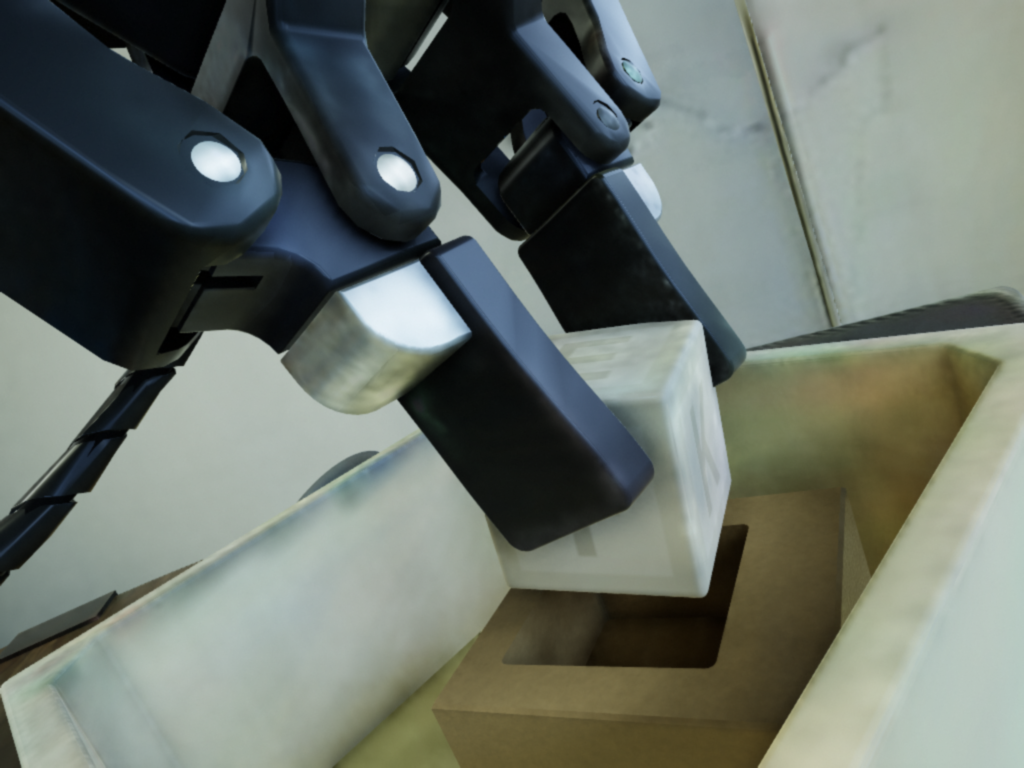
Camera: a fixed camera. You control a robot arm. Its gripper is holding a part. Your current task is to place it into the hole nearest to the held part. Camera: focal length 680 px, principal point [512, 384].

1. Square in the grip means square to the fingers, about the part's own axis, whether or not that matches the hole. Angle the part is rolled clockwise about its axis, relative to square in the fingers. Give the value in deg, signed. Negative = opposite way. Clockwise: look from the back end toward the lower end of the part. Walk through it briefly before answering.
Across its lower end, its midline runs from [539, 532] to [722, 534]
Square in the fingers, that would run from [547, 521] to [717, 548]
So it's rolled about 13° anticlockwise
Answer: -13

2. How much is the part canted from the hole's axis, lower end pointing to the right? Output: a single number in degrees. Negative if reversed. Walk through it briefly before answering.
Lower end at [625, 533]
30 mm back along its center line: [583, 359]
If it were straight, that would be at [560, 362]
The difference has a component of 22.8 px to the right
At about 6.85 px/mm, that's 22.8 / 6.85 = 3.3 mm
Its back end leans asin(3.3 / 30) = 6° that way, so its lower end points to the left
Answer: -6

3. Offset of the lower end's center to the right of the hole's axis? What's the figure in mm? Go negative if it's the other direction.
2.4

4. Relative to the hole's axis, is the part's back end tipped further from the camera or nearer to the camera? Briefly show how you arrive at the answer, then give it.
If it were straight, the part would be seen about 61° from end-on
It's seen about 57° from end-on
Its back end leans 61 - 57 = 4° nearer to the camera, so its lower end points further from the camera
Answer: Nearer

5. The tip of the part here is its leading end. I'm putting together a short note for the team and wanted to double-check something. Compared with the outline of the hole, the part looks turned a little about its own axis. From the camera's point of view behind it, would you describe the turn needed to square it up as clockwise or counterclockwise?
Clockwise

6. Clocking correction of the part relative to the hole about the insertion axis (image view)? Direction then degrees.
CW 2 deg

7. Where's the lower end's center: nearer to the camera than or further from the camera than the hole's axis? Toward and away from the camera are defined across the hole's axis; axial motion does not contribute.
Further

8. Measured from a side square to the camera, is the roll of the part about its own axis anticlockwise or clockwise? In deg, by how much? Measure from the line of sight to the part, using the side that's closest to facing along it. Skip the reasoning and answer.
21 degrees clockwise

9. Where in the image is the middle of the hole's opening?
[630, 590]

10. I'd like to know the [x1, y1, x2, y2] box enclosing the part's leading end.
[504, 482, 733, 602]

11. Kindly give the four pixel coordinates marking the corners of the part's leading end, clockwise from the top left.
[567, 486], [733, 482], [708, 602], [504, 591]

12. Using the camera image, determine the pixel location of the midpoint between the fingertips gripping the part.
[645, 452]

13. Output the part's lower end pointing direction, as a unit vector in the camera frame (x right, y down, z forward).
[0.25, 0.91, 0.32]

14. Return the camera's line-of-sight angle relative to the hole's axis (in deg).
57

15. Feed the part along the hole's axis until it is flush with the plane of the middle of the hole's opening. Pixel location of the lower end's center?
[637, 566]
